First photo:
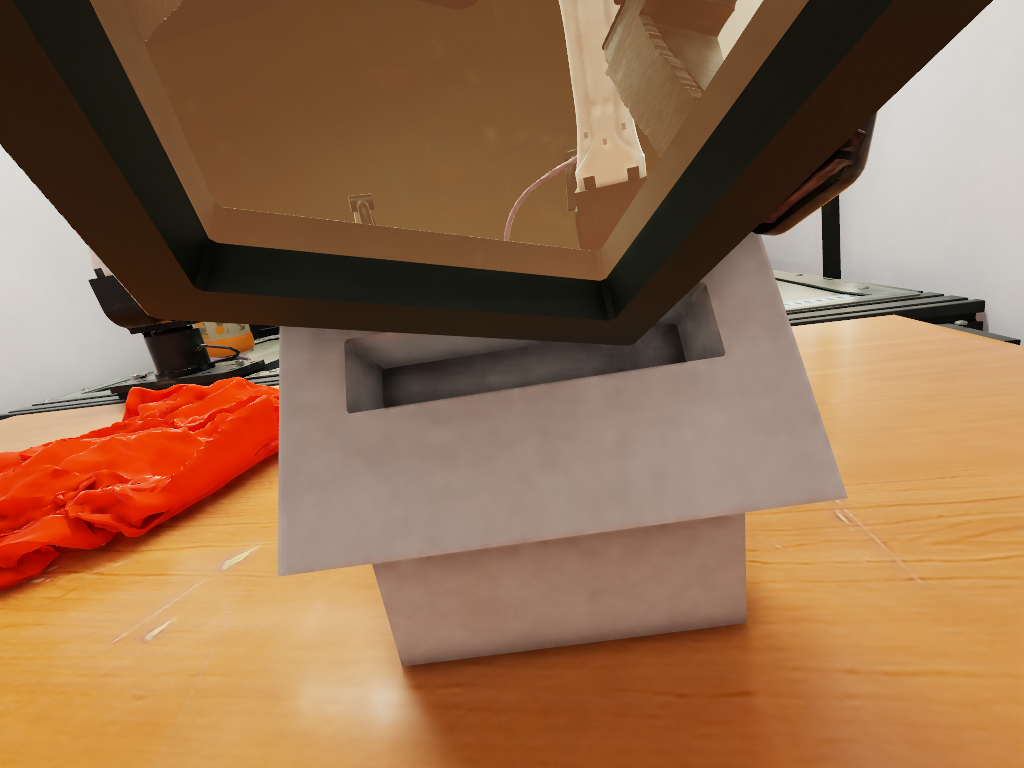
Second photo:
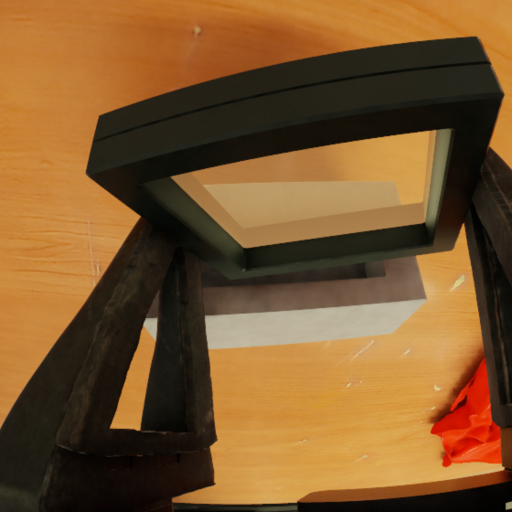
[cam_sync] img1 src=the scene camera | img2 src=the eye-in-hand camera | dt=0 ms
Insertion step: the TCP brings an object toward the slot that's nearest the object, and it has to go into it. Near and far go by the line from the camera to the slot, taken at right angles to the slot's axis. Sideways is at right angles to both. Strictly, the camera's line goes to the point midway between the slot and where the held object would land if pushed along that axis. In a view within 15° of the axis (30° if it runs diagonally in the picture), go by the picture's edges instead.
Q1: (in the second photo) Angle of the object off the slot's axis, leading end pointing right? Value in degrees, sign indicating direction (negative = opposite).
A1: 17

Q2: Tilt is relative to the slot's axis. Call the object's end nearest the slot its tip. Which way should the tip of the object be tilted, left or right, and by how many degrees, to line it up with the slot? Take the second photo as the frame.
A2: Left, 17 degrees
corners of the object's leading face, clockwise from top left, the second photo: (229, 240), (445, 209), (454, 250), (229, 280)
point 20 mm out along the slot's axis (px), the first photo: (520, 301)
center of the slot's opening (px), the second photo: (283, 262)

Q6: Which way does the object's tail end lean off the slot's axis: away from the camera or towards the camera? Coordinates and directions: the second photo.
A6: towards

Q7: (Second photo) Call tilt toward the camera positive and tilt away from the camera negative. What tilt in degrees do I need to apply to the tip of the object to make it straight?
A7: +14°
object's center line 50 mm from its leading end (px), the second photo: (298, 158)
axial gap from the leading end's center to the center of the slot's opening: 18.1 mm
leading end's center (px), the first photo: (425, 297)
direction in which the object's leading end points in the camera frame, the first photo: [-0.26, 0.40, 0.88]
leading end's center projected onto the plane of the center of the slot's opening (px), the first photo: (450, 339)
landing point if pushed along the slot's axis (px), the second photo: (326, 271)
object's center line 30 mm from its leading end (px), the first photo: (452, 118)

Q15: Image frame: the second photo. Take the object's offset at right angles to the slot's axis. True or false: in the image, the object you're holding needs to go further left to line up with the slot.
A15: True
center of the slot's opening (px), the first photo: (527, 347)
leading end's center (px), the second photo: (336, 245)

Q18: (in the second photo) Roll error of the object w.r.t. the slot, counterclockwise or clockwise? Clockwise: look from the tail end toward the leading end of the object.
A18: clockwise

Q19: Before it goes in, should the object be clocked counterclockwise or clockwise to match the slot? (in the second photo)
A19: counterclockwise
